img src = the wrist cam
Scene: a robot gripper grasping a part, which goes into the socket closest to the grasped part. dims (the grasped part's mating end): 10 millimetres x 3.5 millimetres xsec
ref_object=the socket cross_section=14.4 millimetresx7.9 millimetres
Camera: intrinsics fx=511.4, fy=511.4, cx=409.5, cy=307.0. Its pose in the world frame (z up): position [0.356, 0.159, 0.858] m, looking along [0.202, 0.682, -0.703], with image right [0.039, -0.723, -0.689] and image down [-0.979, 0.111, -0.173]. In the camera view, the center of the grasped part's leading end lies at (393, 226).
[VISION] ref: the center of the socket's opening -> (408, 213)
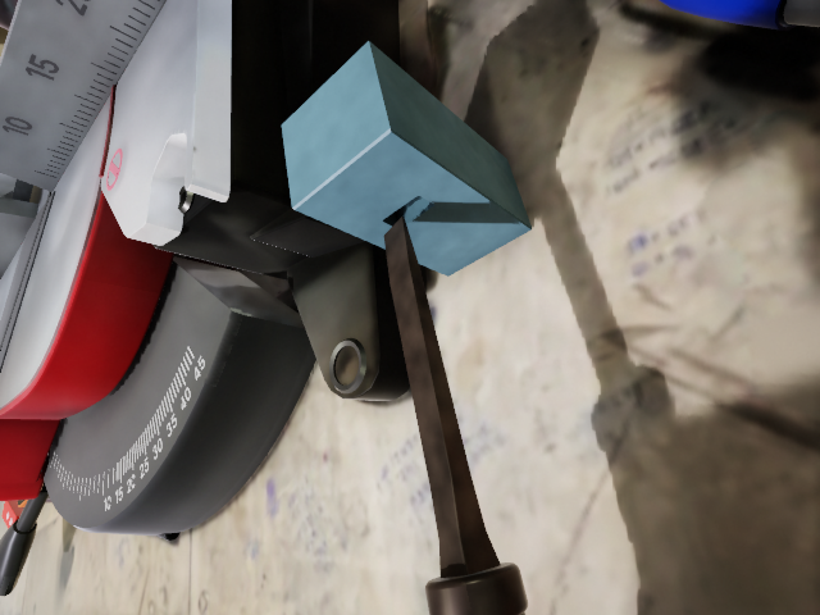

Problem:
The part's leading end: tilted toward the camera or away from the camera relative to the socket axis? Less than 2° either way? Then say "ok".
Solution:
ok

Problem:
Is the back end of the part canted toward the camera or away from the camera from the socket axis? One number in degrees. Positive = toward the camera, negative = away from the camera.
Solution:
-1

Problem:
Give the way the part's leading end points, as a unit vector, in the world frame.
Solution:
[0.95, 0.32, 0.01]

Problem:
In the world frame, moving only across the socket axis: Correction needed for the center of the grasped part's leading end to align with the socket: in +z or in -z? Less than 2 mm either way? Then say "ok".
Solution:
-z

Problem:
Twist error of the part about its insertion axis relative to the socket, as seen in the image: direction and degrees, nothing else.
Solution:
counterclockwise 16°

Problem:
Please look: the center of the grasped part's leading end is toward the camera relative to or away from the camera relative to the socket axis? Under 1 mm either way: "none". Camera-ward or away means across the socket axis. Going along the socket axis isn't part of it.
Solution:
Toward

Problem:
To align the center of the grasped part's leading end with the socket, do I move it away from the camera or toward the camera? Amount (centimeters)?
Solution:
0.31 cm away

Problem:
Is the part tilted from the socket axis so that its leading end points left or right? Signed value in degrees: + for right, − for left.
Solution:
0

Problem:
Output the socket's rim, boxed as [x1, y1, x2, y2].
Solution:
[381, 195, 435, 229]

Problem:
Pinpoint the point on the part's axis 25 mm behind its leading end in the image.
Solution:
(411, 304)

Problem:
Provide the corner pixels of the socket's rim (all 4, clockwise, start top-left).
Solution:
(381, 220), (418, 195), (435, 205), (399, 229)

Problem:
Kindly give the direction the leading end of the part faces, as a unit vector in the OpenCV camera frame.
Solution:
[-0.20, -0.89, 0.40]

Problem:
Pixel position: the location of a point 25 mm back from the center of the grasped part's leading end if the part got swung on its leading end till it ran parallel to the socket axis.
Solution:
(411, 304)
